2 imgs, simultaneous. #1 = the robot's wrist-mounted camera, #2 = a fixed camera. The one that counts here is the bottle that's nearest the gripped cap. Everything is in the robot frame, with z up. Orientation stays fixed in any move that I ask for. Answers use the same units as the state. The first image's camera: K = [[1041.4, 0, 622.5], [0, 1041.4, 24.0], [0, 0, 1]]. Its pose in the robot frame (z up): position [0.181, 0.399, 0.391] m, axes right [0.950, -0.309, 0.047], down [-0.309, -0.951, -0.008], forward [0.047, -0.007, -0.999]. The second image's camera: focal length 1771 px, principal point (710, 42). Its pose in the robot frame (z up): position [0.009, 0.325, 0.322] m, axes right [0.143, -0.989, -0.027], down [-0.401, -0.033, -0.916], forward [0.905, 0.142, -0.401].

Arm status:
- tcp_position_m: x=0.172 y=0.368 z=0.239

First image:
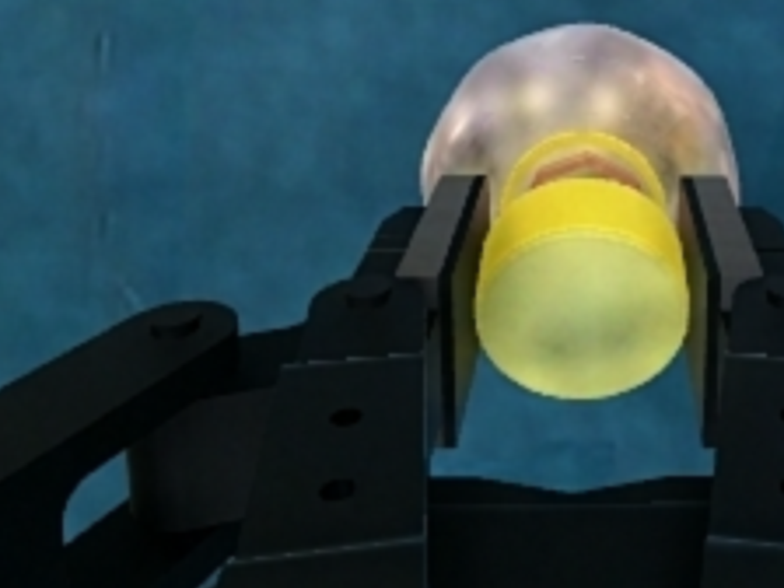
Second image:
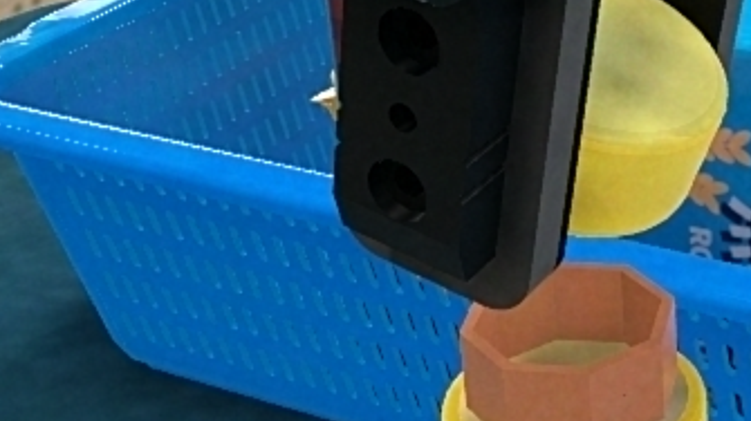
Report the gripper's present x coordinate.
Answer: 0.172

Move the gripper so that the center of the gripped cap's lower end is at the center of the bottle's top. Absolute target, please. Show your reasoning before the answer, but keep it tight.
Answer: Now at x=0.172 y=0.368 z=0.239
Move by x=0.000 y=0.000 z=-0.021
x: 0.172 + 0.000 = 0.172
y: 0.368 + 0.000 = 0.368
z: 0.239 - 0.021 = 0.218
So: x=0.172 y=0.368 z=0.218
